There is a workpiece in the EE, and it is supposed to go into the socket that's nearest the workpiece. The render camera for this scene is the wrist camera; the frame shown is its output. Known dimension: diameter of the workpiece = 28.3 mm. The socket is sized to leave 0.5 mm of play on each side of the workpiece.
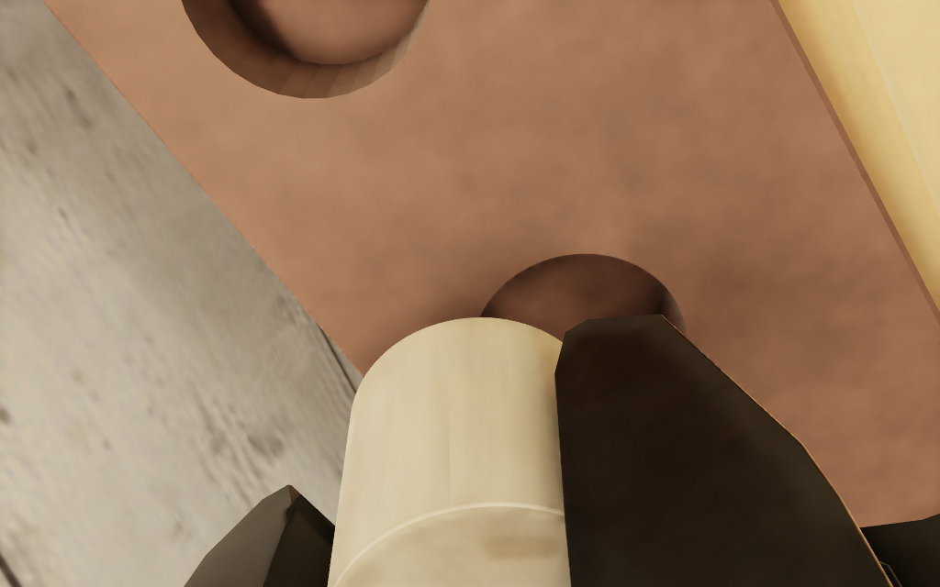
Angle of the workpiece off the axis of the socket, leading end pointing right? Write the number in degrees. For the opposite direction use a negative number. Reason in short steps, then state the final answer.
Leading end at [477, 425]
20 mm back along its center line: [486, 551]
If it were straight, that would be at [480, 547]
The difference has a component of 5.2 px right
At about 10.72 px/mm, that's 5.2 / 10.72 = 0.5 mm
Its back end leans asin(0.5 / 20) = 1° that way, so its leading end points left
So: -1
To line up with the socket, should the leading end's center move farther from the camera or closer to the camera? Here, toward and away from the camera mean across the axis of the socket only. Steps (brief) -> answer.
Leading end at [477, 425], socket at [579, 351]
Gap along the axis ≈ 24.0 mm
Pushed straight in, it lands at [475, 324]
Its miss has a component of 39.5 px closer to the camera
Scale that way ≈ 6.44 px/mm
Offset = 39.5 / 6.44 = 6.1 mm
So: farther
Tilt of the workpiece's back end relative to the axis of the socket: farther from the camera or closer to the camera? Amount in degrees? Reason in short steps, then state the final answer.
Leading end at [477, 425]
20 mm back along its center line: [486, 551]
If it were straight, that would be at [480, 547]
The difference has a component of 4.9 px farther from the camera
At about 8.37 px/mm, that's 4.9 / 8.37 = 0.6 mm
Its back end leans asin(0.6 / 20) = 2° that way, so its leading end points closer to the camera
So: 2° farther
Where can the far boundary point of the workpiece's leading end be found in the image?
[493, 522]
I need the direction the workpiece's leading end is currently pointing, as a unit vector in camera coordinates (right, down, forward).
[-0.03, -0.47, 0.88]
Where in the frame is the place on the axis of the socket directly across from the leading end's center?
[601, 456]
